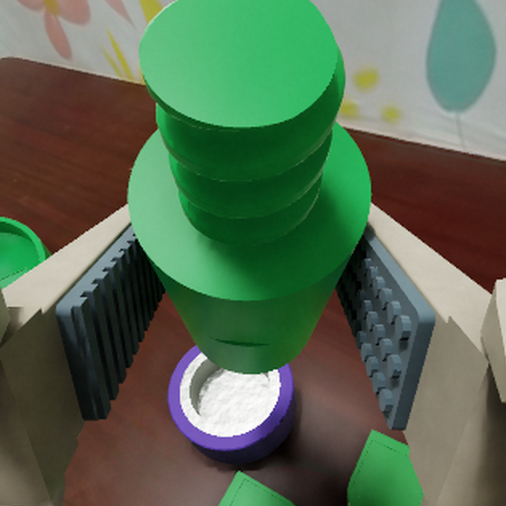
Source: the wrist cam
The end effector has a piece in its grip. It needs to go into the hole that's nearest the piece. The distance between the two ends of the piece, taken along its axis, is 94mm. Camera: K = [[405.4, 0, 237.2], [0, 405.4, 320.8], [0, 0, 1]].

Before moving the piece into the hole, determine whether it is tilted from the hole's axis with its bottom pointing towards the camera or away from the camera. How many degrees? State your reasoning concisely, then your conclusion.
Bottom at (250, 311)
50 mm back along its center line: (249, 236)
If it were straight, that would be at (216, 188)
The difference has a component of 47.3 px towards the camera
At about 3.03 px/mm, that's 47.3 / 3.03 = 15.6 mm
Its back end leans asin(15.6 / 50) = 18° that way, so its bottom points away from the camera
=> Away, 18 deg
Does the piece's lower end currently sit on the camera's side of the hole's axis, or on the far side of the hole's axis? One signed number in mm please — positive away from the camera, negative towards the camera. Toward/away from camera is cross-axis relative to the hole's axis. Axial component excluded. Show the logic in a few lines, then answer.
Bottom at (250, 311), hole at (228, 385)
Gap along the axis ≈ 85.6 mm
Pushed straight in, it lands at (277, 408)
Its miss has a component of 38.7 px towards the camera
Scale that way ≈ 1.79 px/mm
Offset = 38.7 / 1.79 = 21.6 mm
=> -21.6
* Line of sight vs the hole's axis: 27 deg
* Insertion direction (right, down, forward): [0.18, 0.55, 0.82]
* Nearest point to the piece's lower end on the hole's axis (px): (180, 286)
